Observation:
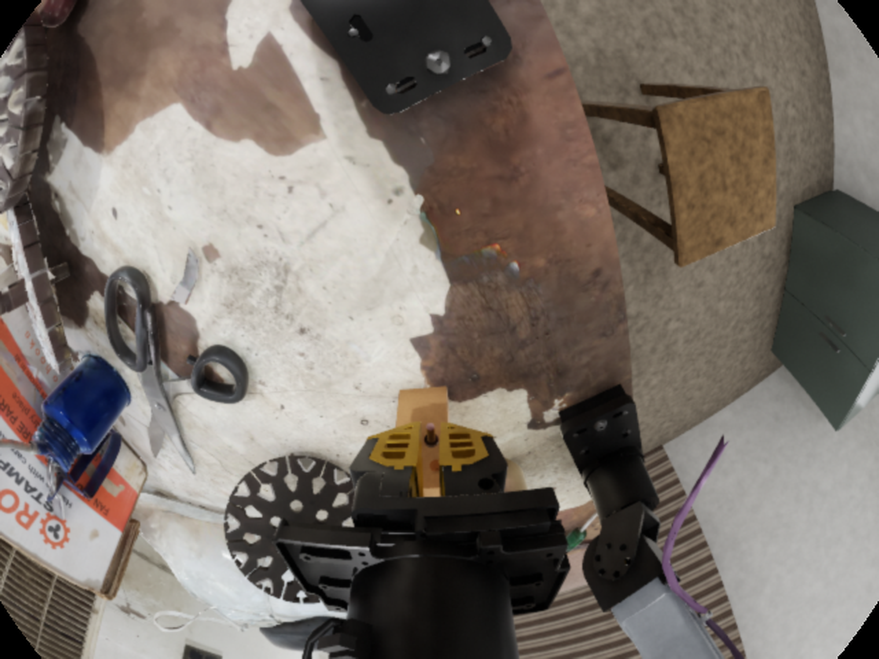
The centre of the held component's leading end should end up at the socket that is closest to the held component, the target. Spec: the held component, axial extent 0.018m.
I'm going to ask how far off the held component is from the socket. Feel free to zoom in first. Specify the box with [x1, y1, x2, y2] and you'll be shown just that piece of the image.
[350, 360, 490, 500]
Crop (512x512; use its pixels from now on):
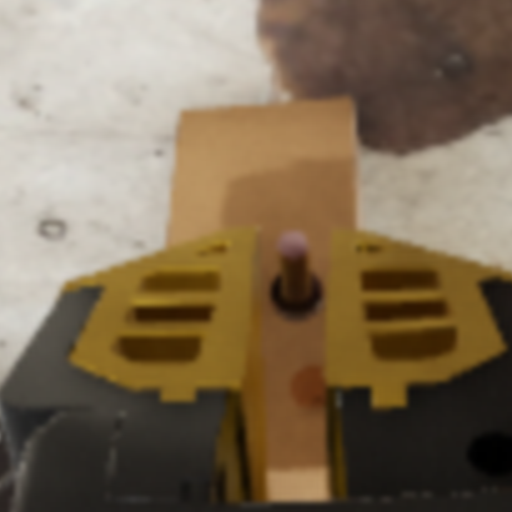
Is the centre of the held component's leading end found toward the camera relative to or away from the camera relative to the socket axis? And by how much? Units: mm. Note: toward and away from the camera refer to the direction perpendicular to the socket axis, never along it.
Toward, 3 mm
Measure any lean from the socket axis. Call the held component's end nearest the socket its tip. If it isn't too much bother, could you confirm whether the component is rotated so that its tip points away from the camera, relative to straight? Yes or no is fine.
Yes
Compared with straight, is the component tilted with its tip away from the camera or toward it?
It's tilted with its tip away from the camera.
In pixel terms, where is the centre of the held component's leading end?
(297, 299)
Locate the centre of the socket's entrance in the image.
(315, 386)
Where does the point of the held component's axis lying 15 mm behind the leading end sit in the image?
(292, 255)
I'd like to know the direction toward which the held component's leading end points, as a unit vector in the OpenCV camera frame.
[0.02, 0.69, 0.72]
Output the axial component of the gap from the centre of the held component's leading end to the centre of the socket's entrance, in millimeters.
31 mm
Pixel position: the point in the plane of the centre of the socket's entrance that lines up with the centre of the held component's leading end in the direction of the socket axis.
(317, 398)
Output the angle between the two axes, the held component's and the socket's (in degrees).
11°
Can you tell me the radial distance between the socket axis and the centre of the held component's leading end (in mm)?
3 mm
